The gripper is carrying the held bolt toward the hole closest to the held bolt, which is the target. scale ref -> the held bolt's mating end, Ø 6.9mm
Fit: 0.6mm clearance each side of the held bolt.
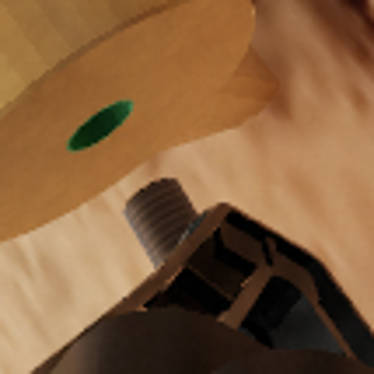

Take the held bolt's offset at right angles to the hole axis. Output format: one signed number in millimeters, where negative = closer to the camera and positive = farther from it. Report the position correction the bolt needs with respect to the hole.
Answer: -3.4
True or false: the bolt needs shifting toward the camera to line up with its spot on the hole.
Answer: True
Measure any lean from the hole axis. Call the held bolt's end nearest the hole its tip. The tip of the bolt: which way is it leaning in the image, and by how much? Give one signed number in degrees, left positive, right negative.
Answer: -5°
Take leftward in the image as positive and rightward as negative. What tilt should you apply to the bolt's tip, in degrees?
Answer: 5°
